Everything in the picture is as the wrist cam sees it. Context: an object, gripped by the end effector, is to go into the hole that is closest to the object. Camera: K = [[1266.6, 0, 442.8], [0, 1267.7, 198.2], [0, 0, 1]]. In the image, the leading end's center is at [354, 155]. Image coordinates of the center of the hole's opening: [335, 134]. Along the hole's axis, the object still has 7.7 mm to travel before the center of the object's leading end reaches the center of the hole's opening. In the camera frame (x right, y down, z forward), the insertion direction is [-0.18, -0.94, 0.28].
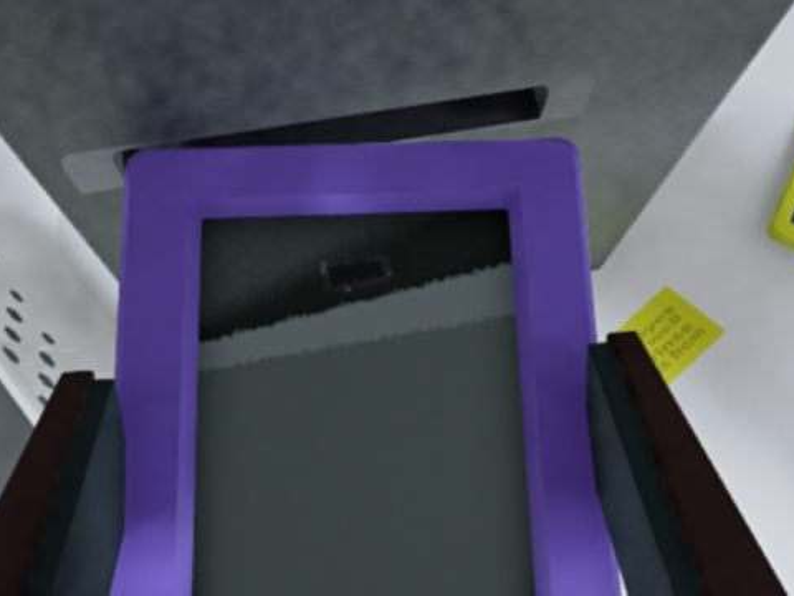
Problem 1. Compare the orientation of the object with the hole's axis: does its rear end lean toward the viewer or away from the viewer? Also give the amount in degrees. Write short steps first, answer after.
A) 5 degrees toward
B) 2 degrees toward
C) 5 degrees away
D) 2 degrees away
If it were straight, the object would be seen about 71° from end-on
It's seen about 66° from end-on
Its rear end leans 71 - 66 = 5° toward the viewer, so its leading end points away from the viewer
So: A
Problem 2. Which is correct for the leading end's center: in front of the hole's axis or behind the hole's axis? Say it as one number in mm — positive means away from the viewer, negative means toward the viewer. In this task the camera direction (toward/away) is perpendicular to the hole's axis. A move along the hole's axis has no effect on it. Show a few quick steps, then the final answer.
Leading end at [354, 155], hole at [335, 134]
Gap along the axis ≈ 7.7 mm
Pushed straight in, it lands at [346, 110]
Its miss has a component of 21.5 px toward the viewer
Scale that way ≈ 2.12 px/mm
Offset = 21.5 / 2.12 = 10.1 mm
So: -10.1
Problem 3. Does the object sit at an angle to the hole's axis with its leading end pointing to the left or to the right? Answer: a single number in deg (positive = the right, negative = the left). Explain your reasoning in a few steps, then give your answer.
Leading end at [354, 155]
50 mm back along its center line: [362, 471]
If it were straight, that would be at [410, 469]
The difference has a component of 47.3 px to the left
At about 6.83 px/mm, that's 47.3 / 6.83 = 6.9 mm
Its rear end leans asin(6.9 / 50) = 8° that way, so its leading end points to the right
So: 8
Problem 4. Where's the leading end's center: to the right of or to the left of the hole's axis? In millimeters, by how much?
2.5 mm right
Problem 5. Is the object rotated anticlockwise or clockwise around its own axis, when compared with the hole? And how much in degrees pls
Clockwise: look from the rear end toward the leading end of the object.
1 degree anticlockwise
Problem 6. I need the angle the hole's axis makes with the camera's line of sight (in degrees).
70
